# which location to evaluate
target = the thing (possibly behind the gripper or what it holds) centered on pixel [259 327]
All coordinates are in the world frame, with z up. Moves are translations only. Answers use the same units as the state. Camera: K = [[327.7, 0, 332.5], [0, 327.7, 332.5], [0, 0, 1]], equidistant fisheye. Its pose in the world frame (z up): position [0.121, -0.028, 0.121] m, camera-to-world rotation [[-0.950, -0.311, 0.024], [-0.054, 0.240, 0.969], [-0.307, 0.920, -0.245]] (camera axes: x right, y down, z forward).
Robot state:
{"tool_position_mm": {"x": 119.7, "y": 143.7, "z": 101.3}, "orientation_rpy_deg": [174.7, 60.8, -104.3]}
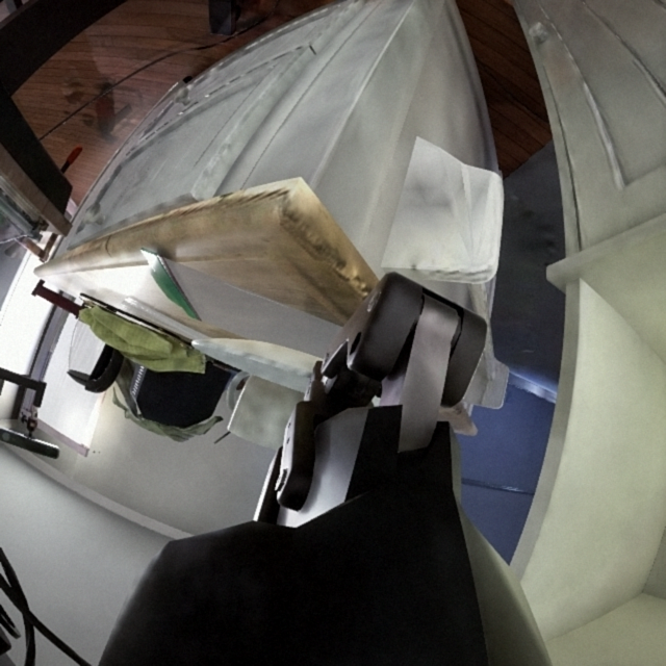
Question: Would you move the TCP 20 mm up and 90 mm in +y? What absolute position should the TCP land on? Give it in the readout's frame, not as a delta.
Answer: {"x": 119.7, "y": 233.7, "z": 121.3}
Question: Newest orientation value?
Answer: [174.7, 60.8, -104.3]
